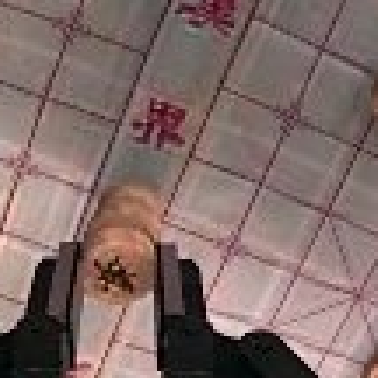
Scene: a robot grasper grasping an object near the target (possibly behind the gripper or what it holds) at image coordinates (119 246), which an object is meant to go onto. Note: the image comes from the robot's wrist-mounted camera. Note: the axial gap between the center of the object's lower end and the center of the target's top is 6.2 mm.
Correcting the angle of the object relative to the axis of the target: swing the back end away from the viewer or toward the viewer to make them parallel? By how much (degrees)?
Hard to tell from this view: probably between 24° toward and 6° away. I'd look again from closer, or from another side.
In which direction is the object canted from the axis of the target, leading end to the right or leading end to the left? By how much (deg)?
Unclear from this view: probably between 14° left and 14° right. I'd look again from closer, or from another side.
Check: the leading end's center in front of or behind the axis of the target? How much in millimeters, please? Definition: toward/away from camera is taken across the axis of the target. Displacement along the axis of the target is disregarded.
behind, 1.6 mm
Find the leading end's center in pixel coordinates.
(118, 257)
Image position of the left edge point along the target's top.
(83, 238)
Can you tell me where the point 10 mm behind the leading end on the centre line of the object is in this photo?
(118, 275)
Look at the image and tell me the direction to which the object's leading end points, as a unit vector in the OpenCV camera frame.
[-0.06, -0.60, 0.80]
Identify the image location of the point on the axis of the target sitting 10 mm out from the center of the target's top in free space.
(117, 257)
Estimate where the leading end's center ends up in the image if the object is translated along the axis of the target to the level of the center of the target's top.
(120, 250)
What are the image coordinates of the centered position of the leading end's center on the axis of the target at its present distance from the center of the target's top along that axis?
(118, 252)
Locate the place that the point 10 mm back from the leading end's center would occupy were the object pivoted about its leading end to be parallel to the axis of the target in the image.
(116, 269)
